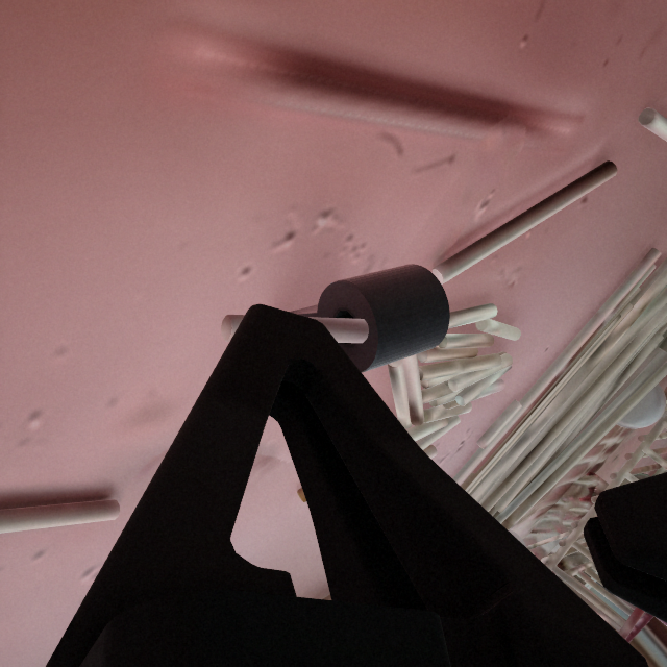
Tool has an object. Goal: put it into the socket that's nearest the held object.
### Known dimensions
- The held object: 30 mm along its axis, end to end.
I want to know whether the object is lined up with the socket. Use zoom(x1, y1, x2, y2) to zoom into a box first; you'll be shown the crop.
zoom(290, 260, 430, 400)
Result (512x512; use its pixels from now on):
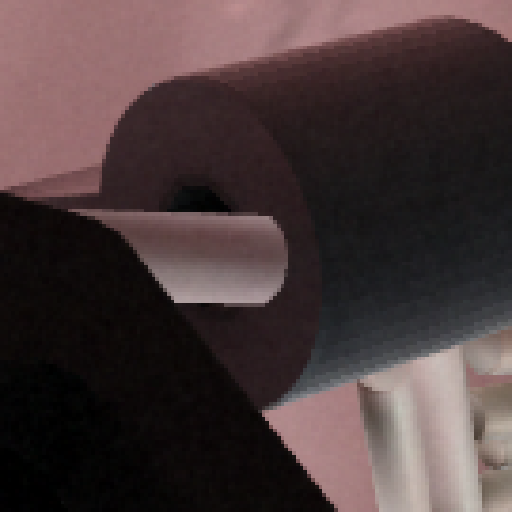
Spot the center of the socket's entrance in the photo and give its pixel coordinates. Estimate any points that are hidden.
[205, 248]
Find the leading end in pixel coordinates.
[265, 259]
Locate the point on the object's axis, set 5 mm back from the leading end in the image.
[192, 258]
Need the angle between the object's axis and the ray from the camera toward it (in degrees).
52.1
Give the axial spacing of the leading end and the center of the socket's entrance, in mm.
2
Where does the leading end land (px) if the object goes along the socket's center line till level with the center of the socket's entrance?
[292, 251]
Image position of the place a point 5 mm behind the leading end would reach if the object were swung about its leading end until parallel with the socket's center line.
[196, 280]
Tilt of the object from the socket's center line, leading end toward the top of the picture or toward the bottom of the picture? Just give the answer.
down
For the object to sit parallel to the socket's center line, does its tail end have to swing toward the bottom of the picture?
yes
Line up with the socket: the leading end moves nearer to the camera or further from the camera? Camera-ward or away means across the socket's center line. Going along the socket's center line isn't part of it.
further
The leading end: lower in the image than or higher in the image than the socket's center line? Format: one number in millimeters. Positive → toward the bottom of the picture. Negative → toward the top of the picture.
2
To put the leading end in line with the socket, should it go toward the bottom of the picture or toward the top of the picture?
up
